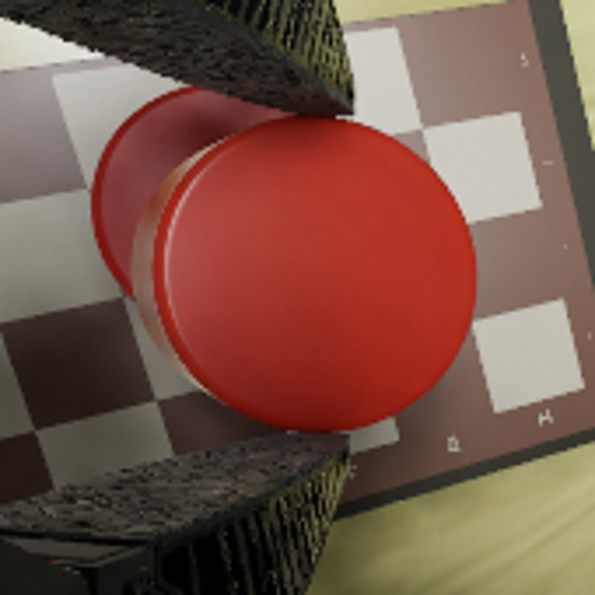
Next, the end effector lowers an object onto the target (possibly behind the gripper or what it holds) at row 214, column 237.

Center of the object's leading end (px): (282, 274)
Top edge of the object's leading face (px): (275, 135)
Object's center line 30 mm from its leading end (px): (320, 276)
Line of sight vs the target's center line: 3°
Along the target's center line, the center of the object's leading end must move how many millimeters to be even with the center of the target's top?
Unclear from nearly end-on: probably 6 to 33 mm. A side view would help.
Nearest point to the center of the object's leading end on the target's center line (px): (241, 211)
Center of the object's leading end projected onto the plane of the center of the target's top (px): (275, 272)
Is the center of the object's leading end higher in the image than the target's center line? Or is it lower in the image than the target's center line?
Lower
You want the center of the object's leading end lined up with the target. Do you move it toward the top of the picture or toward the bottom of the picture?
Up
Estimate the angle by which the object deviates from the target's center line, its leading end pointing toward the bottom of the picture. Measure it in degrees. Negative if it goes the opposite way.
0
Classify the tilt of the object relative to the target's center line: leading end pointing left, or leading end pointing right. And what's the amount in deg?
Left, 8°
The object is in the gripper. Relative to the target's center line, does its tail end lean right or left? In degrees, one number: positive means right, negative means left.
8
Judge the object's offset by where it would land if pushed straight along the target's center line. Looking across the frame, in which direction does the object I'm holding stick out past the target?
To the right.
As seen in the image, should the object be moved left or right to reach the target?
Left
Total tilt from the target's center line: 8°
